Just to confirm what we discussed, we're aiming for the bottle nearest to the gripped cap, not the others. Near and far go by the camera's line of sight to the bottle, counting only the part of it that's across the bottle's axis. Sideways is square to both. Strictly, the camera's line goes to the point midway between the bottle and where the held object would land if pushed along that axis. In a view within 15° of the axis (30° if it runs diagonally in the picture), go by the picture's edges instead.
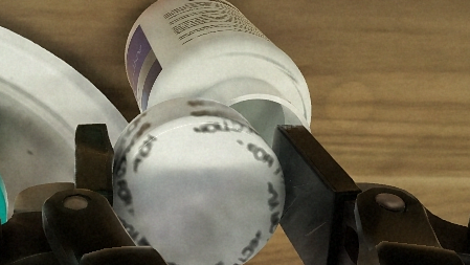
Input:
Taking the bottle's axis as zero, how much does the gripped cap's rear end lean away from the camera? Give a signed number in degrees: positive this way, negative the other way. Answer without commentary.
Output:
-5
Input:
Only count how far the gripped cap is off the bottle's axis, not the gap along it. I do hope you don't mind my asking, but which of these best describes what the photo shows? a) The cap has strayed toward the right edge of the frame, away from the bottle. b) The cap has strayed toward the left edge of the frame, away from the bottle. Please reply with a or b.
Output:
b
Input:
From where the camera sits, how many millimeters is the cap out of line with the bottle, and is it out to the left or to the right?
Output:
16.6 mm, to the left
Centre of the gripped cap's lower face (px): x=185, y=169
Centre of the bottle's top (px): x=252, y=151
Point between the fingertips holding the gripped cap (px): x=187, y=157
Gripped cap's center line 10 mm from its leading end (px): x=193, y=186
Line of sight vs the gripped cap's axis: 25°
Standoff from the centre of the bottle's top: 3.1 mm
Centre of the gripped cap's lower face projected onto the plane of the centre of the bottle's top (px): x=183, y=163
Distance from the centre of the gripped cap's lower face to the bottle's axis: 17.7 mm
